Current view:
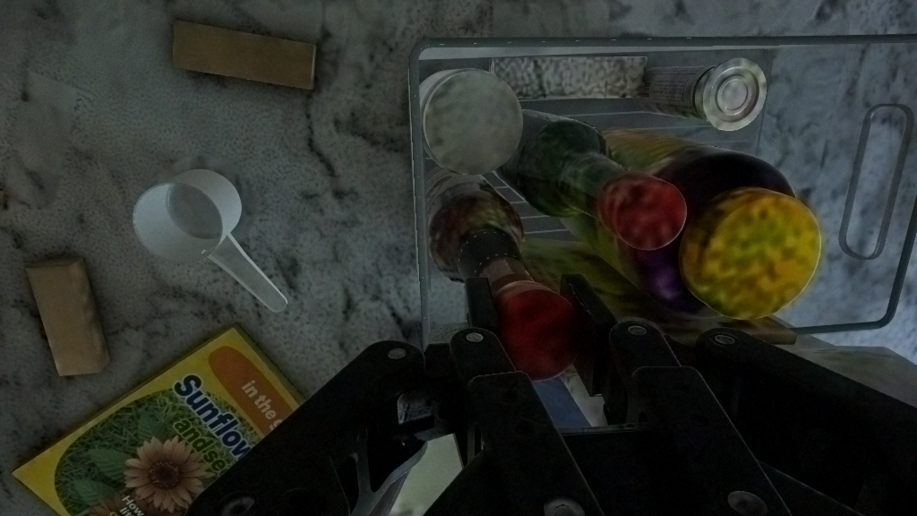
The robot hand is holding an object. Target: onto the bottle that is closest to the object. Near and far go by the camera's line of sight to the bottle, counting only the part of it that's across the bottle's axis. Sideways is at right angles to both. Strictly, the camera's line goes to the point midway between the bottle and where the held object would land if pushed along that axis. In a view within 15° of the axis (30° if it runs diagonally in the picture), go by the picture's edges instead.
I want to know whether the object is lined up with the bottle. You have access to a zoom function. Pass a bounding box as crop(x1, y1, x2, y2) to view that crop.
crop(380, 180, 590, 390)
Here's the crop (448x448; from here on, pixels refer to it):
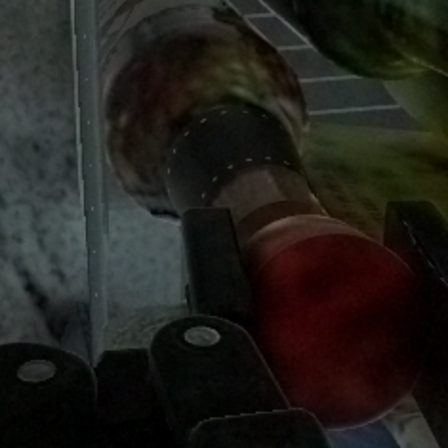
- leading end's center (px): (307, 302)
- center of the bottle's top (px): (283, 260)
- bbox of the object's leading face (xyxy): [220, 214, 393, 389]
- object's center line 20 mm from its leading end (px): (336, 326)
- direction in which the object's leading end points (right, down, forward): [-0.06, -0.04, 1.00]
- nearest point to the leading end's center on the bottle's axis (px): (322, 326)
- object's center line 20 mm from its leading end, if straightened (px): (345, 368)
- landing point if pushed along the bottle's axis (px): (270, 238)
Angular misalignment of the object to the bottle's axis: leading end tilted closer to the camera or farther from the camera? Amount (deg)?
farther, 16 deg
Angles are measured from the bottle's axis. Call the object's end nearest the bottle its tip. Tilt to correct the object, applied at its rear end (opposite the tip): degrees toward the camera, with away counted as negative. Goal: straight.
-16°
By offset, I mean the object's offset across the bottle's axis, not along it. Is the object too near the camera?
Yes
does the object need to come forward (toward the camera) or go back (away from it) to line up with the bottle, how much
back, 5 mm
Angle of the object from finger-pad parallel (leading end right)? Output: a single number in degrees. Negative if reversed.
0
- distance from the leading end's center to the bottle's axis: 0.5 cm
